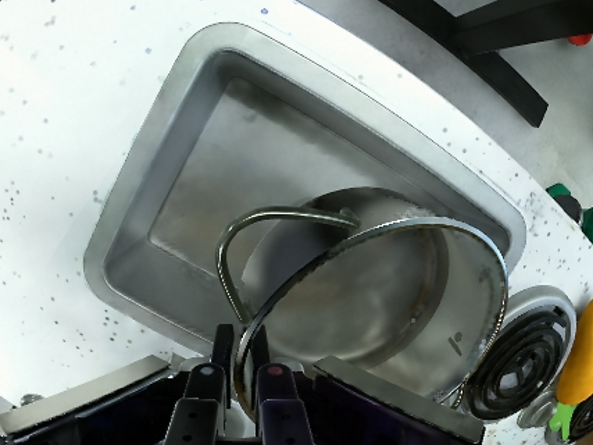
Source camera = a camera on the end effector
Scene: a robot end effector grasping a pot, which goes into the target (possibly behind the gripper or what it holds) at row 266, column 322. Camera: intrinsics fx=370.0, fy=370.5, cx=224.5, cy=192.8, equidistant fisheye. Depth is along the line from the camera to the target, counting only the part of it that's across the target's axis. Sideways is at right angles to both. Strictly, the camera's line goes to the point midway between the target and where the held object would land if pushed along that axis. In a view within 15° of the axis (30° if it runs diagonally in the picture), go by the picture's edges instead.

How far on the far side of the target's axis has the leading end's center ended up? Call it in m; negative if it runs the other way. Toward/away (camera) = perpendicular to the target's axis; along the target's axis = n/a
+0.009

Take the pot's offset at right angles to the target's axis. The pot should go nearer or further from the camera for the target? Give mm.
Nearer, 9 mm.

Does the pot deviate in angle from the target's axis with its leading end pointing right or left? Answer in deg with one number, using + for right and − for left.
-4

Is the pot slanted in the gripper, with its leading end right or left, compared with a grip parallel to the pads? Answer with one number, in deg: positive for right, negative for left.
-5

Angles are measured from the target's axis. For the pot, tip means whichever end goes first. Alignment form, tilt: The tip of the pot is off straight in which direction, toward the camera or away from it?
The tip is off straight by 9° toward the camera.

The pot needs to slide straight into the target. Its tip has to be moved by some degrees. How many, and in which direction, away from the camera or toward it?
9 degrees, away from the camera.
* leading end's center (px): (344, 284)
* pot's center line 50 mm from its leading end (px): (378, 343)
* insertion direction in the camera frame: [0.08, -0.22, 0.97]
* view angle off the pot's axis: 39 degrees
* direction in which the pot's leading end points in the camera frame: [-0.04, -0.32, 0.95]
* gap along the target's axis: 0.014 m
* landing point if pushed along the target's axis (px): (339, 273)
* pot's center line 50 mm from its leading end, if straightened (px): (367, 335)
